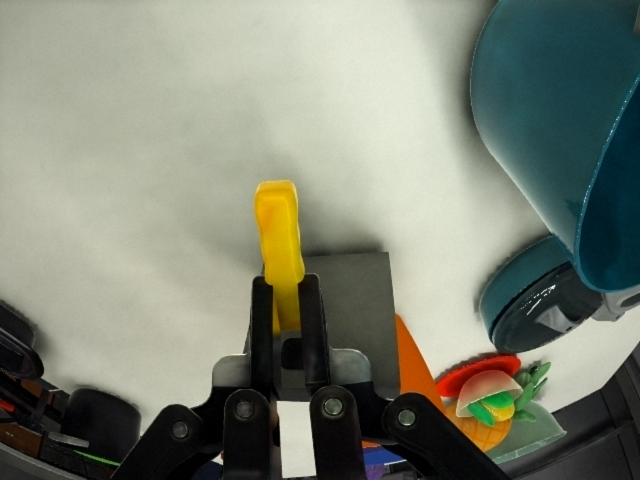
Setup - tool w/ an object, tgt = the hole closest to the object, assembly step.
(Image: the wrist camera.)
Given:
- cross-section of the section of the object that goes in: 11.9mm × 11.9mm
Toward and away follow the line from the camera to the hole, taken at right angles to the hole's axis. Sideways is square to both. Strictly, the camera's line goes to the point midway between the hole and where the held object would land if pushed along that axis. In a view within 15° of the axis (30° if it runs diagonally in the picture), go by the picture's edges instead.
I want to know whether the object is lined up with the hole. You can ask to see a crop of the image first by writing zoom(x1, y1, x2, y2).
zoom(190, 180, 400, 390)
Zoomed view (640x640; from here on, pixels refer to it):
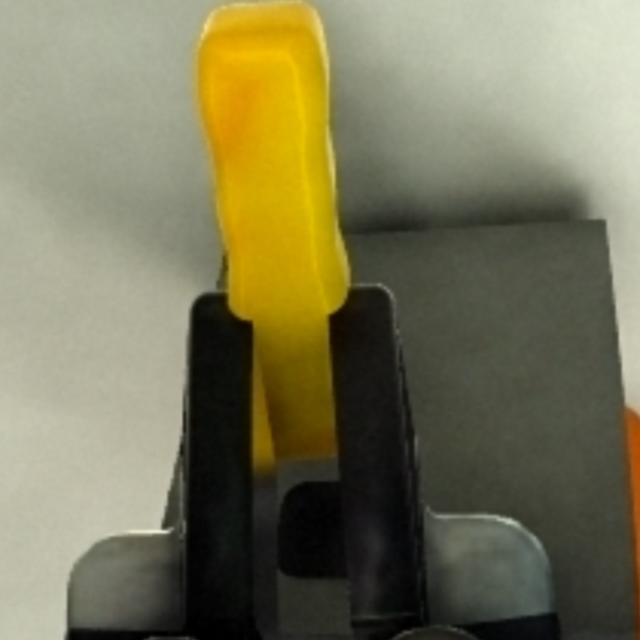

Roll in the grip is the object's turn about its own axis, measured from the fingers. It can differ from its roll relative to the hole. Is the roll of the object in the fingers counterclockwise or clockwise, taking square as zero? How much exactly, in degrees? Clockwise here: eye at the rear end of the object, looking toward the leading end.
1° clockwise

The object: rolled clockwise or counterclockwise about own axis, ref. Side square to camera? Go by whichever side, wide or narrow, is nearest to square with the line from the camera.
Clockwise

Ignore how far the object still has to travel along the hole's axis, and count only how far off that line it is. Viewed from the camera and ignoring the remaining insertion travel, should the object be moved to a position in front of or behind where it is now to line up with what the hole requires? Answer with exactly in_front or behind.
behind

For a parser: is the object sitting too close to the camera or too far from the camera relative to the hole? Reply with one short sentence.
It is too close to the camera.

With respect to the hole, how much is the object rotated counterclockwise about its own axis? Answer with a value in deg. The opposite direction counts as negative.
+8

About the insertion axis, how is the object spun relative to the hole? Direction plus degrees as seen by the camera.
CCW 8°

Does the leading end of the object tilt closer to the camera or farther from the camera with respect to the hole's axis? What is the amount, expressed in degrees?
10° closer

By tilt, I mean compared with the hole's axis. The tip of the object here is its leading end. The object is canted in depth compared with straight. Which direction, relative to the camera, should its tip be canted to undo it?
Away from the camera
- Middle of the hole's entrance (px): [332, 528]
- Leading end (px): [309, 434]
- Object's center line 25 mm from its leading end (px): [287, 265]
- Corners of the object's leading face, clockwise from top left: [267, 406], [353, 401], [355, 463], [263, 468]
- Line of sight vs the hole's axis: 30°
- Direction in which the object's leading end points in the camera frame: [0.04, 0.87, 0.50]
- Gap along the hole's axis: 25.1 mm
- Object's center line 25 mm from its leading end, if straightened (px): [257, 302]
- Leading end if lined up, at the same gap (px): [290, 433]
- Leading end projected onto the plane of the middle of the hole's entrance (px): [348, 529]
